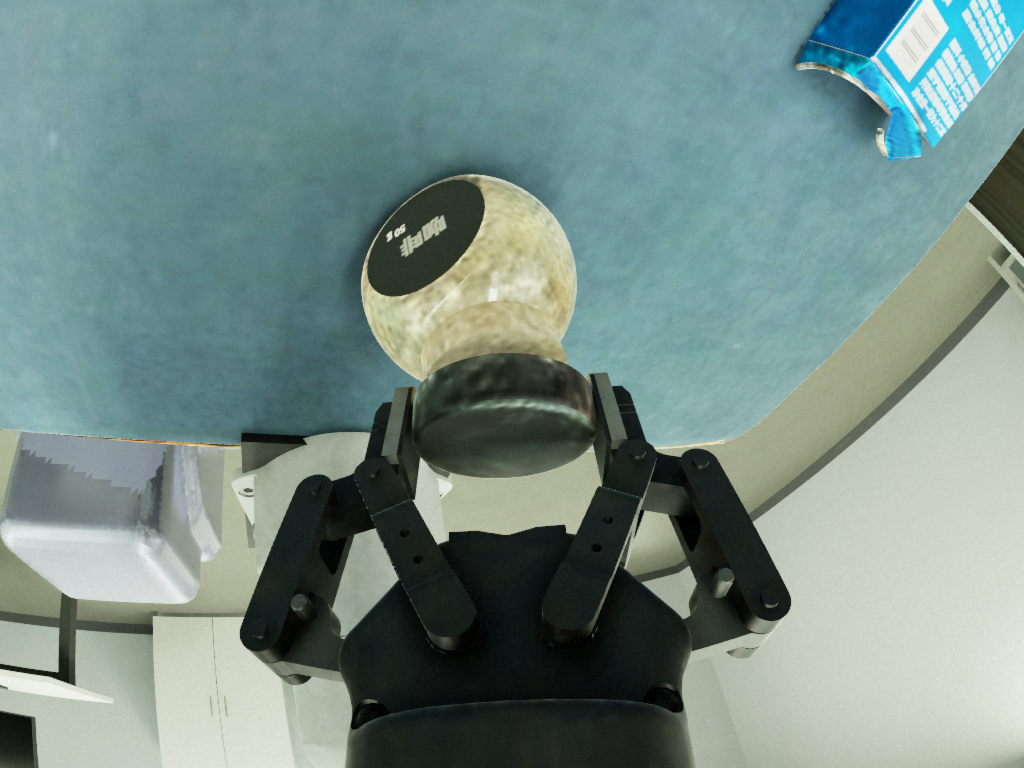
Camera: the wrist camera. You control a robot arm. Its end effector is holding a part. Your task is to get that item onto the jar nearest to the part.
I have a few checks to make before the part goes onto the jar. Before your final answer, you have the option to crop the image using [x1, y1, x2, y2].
[330, 270, 630, 570]
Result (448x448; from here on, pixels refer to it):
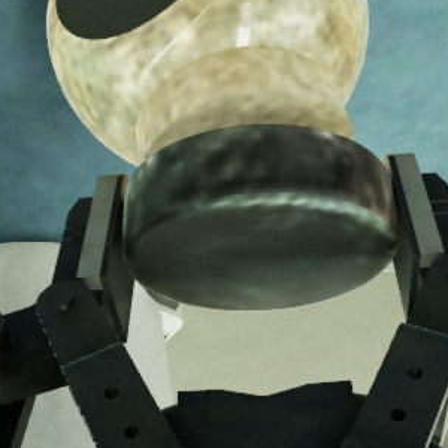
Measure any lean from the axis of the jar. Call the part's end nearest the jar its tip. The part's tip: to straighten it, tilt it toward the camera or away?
Away, by 3°.
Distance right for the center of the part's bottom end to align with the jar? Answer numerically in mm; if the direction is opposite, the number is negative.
0.5
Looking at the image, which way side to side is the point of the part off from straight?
Right
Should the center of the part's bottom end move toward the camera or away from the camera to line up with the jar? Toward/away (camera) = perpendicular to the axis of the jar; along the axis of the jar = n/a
Toward
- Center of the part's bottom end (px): [258, 200]
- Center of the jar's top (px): [249, 163]
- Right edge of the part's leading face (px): [391, 185]
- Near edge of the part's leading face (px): [234, 125]
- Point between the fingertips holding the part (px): [258, 195]
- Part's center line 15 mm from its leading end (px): [261, 256]
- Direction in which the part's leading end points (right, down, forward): [-0.06, -0.85, 0.53]
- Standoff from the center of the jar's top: 10.0 mm
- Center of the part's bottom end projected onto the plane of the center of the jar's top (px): [248, 168]
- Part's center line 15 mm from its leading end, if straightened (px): [273, 252]
